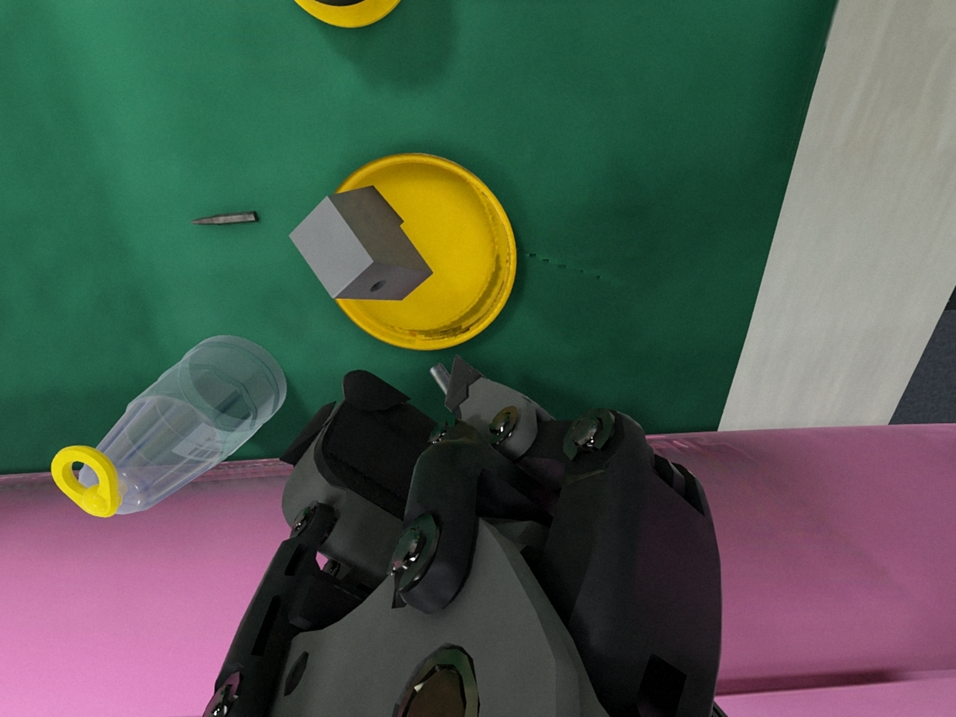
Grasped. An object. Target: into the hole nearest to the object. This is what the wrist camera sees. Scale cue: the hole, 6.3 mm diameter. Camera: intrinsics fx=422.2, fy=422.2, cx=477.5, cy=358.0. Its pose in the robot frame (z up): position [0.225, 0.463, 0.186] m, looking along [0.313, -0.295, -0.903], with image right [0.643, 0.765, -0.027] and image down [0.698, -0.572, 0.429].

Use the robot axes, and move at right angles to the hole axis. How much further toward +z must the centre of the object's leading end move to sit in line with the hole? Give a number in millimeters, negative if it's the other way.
-1.4

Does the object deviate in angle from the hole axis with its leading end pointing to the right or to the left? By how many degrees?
0 degrees

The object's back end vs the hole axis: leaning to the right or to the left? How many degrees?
0 degrees

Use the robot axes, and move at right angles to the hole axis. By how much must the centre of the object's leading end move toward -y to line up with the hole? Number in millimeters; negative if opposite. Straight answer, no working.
+0.5

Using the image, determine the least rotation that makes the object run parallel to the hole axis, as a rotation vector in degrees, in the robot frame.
[0, -1, 0]

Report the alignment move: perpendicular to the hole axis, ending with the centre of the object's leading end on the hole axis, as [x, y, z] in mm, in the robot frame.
[0.6, -0.5, -1.4]

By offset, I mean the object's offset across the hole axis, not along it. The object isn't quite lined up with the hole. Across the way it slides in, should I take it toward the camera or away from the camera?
away

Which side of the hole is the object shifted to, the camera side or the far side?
The camera side, 1.6 mm.
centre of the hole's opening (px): [378, 285]
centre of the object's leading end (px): [434, 366]
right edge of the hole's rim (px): [386, 280]
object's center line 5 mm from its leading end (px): [443, 379]
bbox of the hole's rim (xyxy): [370, 279, 386, 291]
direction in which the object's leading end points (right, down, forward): [-0.58, -0.81, 0.06]
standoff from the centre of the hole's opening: 33.0 mm
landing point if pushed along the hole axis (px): [376, 284]
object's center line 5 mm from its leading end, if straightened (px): [443, 379]
